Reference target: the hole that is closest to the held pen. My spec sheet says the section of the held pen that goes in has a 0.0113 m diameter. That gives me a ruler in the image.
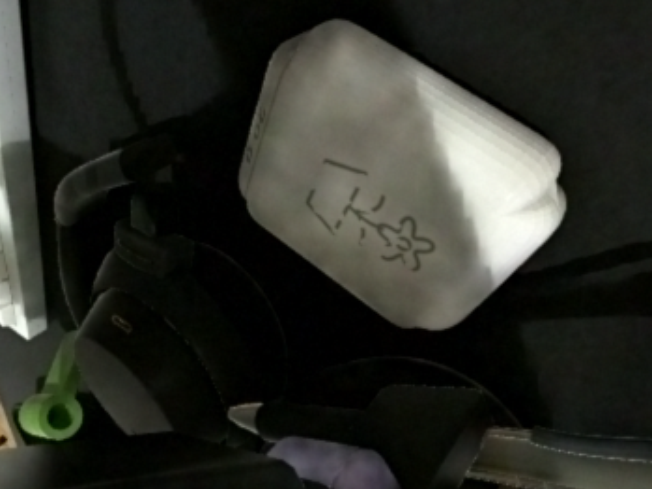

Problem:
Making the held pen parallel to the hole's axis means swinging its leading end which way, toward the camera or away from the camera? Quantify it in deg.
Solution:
Toward, 1 degree

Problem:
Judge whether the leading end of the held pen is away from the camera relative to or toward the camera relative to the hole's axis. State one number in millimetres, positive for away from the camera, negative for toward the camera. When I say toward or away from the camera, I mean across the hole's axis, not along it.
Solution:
0.3

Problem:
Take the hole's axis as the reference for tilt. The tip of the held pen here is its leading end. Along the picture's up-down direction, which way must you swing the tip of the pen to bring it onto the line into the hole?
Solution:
Downward

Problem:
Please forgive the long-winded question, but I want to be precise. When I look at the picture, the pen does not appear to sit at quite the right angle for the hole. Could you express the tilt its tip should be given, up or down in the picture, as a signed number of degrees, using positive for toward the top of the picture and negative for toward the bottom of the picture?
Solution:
-4°

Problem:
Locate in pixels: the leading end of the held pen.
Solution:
(232, 413)

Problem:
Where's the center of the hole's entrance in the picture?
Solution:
(60, 416)

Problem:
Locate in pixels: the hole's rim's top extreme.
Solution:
(62, 403)

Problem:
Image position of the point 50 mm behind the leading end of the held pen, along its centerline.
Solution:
(364, 435)

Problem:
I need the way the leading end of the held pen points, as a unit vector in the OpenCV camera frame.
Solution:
[-0.58, 0.04, 0.81]

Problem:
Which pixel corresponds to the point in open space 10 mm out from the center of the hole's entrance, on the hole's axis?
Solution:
(67, 417)

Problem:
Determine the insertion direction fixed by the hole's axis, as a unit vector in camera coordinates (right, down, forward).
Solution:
[-0.60, 0.10, 0.80]

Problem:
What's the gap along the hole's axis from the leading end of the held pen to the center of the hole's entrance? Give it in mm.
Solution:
Hard to tell at this size: about 149 to 179 mm. A closer look would help.

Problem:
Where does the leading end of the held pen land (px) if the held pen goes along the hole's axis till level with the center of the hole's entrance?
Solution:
(63, 404)
